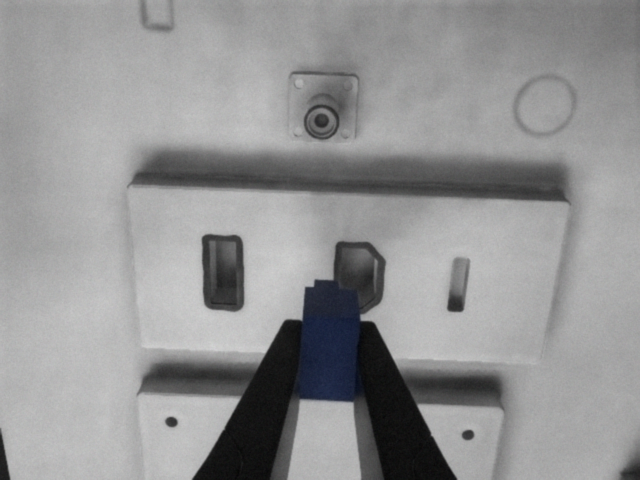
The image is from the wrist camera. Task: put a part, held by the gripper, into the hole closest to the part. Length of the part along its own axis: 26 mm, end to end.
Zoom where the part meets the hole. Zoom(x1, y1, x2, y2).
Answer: zoom(200, 190, 430, 420)
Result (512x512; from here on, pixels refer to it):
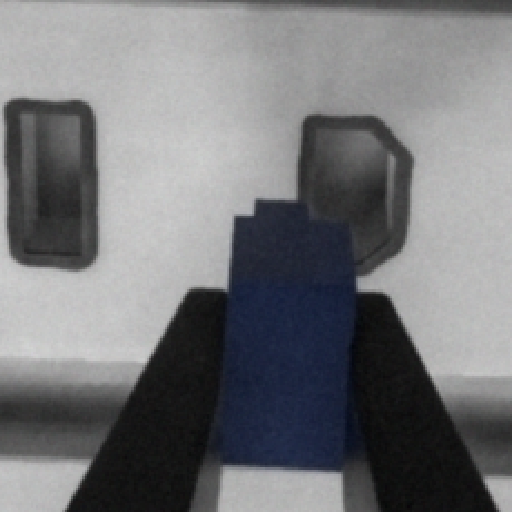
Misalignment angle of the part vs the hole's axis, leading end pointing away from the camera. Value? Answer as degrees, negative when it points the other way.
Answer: 4
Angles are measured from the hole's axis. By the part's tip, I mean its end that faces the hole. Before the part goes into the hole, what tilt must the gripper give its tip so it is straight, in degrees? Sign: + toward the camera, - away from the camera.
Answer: +4°
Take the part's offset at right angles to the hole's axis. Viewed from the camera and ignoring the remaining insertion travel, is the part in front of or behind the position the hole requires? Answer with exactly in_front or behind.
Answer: behind
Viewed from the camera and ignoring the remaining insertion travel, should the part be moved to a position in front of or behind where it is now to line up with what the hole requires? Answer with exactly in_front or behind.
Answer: in_front
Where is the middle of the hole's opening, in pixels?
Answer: (353, 199)
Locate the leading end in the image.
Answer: (286, 266)
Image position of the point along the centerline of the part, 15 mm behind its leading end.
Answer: (286, 325)
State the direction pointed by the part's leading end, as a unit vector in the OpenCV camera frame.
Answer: [0.01, -0.32, 0.95]
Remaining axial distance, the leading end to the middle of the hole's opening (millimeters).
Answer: 13.2 mm
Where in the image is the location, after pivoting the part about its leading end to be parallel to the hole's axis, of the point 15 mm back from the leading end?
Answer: (285, 334)
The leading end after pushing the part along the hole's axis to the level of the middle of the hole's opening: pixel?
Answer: (287, 214)
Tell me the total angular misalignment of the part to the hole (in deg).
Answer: 4
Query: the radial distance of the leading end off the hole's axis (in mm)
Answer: 8.4
